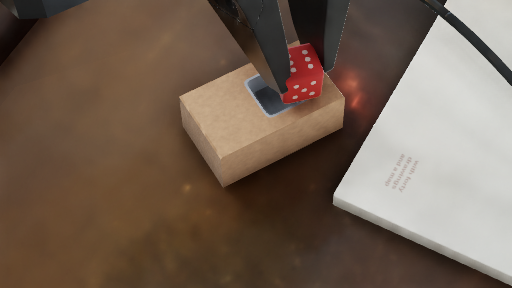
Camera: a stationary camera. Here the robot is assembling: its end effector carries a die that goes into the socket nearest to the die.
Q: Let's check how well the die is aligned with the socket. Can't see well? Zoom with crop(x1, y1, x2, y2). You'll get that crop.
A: crop(220, 20, 390, 190)
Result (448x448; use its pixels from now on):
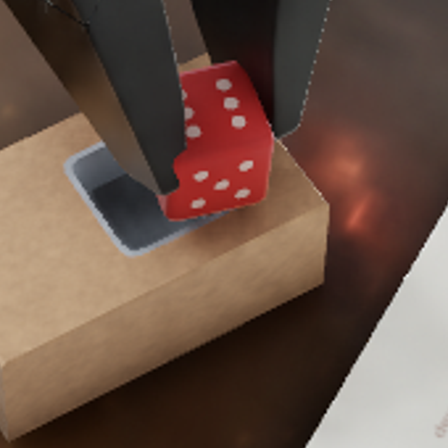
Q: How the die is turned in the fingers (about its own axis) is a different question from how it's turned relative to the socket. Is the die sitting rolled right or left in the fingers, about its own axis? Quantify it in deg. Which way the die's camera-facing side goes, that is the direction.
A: left, 17°
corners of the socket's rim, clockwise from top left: [65, 164], [174, 112], [240, 200], [130, 254]
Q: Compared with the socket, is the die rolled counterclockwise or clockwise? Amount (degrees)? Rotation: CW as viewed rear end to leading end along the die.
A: clockwise, 13°
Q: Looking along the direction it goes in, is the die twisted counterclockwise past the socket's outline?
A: No.
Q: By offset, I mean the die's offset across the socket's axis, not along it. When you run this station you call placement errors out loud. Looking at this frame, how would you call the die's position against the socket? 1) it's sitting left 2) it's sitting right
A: 2
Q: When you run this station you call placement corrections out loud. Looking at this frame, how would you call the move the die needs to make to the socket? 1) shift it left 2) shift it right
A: 1
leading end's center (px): [201, 173]
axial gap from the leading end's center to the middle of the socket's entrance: 1 mm
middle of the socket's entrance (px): [152, 182]
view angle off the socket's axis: 35°
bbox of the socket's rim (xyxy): [65, 112, 240, 254]
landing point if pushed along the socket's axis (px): [201, 179]
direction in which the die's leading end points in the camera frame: [-0.03, 0.54, 0.84]
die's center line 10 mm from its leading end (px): [206, 127]
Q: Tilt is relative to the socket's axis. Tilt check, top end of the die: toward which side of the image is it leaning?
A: Right
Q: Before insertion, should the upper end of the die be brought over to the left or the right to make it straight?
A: left
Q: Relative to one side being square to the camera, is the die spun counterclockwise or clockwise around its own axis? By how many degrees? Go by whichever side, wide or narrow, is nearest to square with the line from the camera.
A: counterclockwise, 23°
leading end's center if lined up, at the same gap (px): [152, 176]
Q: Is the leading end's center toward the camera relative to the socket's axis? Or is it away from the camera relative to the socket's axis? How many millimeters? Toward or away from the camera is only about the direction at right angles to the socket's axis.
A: away, 1 mm
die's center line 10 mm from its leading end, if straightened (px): [202, 127]
